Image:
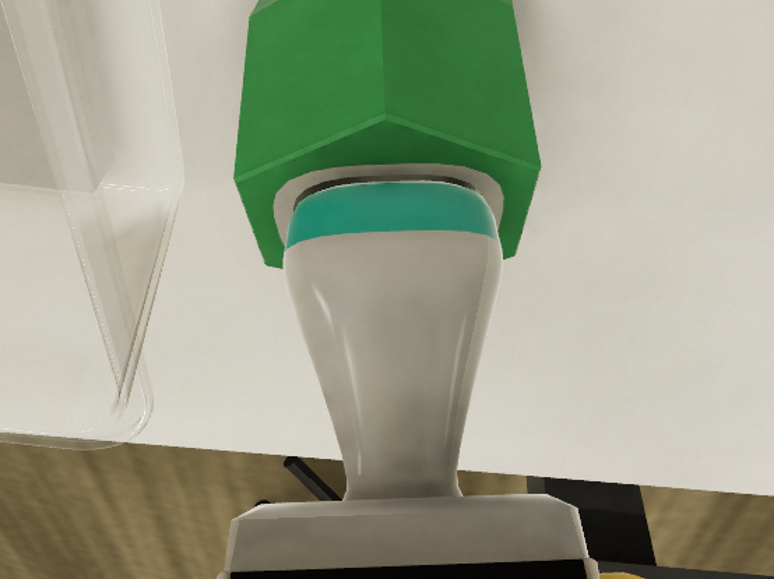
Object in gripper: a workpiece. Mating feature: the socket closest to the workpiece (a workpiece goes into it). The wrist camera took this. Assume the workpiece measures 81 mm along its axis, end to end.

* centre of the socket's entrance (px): x=388, y=223
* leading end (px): x=390, y=205
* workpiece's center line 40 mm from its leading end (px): x=403, y=526
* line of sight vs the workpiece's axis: 64°
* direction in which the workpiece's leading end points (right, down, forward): [-0.03, -0.93, 0.38]
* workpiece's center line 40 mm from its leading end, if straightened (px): x=402, y=522
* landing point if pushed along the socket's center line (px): x=388, y=175

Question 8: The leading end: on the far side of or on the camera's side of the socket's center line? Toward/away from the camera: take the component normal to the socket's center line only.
camera's side

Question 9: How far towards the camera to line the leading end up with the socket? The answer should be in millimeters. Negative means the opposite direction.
-12.4

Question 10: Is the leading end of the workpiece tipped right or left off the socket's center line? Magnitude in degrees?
0°

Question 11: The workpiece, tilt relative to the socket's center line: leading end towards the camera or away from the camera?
towards
